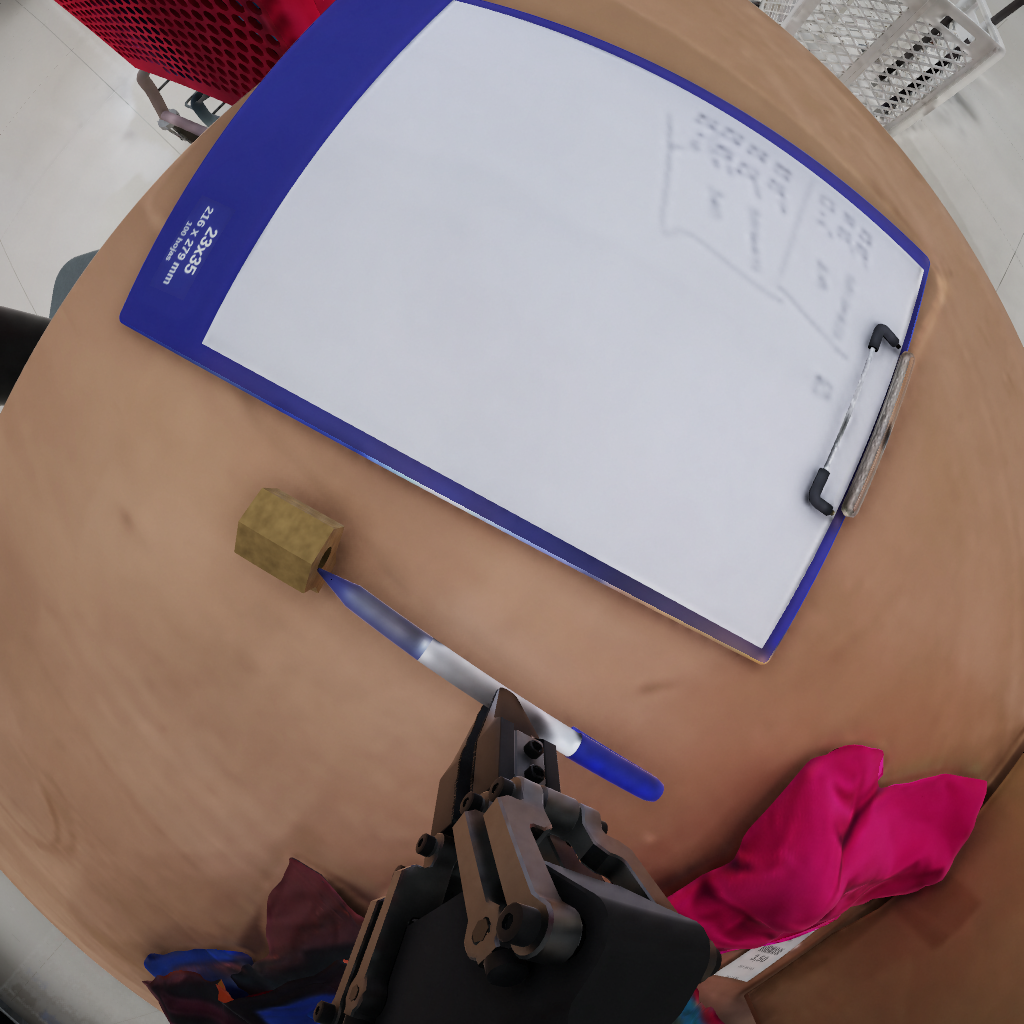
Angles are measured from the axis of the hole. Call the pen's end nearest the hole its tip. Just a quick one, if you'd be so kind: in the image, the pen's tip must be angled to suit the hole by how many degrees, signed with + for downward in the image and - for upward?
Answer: +8.6°

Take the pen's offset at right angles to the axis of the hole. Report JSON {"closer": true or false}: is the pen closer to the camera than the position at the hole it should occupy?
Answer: {"closer": true}

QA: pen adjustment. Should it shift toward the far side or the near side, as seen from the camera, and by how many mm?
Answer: Far side, 3.3 mm

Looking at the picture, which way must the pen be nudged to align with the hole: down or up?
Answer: Up

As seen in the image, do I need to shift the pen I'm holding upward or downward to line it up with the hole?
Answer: upward

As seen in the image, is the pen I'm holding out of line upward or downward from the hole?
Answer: downward
